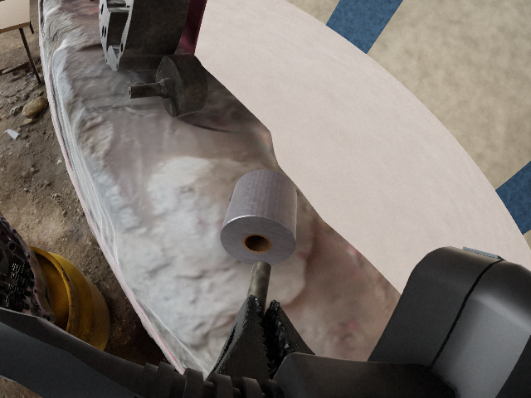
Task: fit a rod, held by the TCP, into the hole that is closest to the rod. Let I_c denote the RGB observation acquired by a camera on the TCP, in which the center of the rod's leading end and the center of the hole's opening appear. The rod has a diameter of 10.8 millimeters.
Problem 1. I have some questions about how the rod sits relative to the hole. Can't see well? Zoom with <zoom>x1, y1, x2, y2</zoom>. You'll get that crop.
<zoom>210, 200, 320, 310</zoom>
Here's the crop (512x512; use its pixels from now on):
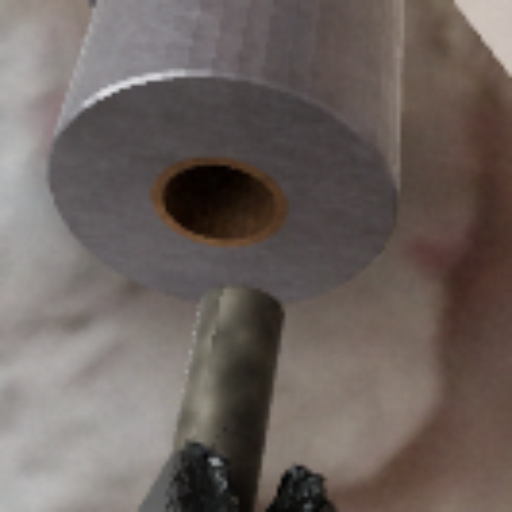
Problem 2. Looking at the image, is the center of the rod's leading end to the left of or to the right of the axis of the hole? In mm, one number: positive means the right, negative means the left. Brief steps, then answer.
Leading end at (243, 306), hole at (219, 203)
Gap along the axis ≈ 14.4 mm
Pushed straight in, it lands at (255, 220)
Its miss has a component of 38.3 px to the right
Scale that way ≈ 7.45 px/mm
Offset = 38.3 / 7.45 = 5.1 mm
So: 5.1
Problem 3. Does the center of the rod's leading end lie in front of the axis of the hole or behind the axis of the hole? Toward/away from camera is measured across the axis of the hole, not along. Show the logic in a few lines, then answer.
Leading end at (243, 306), hole at (219, 203)
Gap along the axis ≈ 14.4 mm
Pushed straight in, it lands at (255, 220)
Its miss has a component of 11.2 px away from the viewer
Scale that way ≈ 4.76 px/mm
Offset = 11.2 / 4.76 = 2.4 mm
So: Behind
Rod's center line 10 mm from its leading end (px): (231, 373)
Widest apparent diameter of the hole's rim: 115 px
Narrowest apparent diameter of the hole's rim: 74 px
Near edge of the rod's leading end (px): (247, 283)
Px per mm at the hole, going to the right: 7.5
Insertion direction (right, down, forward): [0.11, -0.63, 0.77]
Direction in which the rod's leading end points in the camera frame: [0.14, -0.68, 0.72]
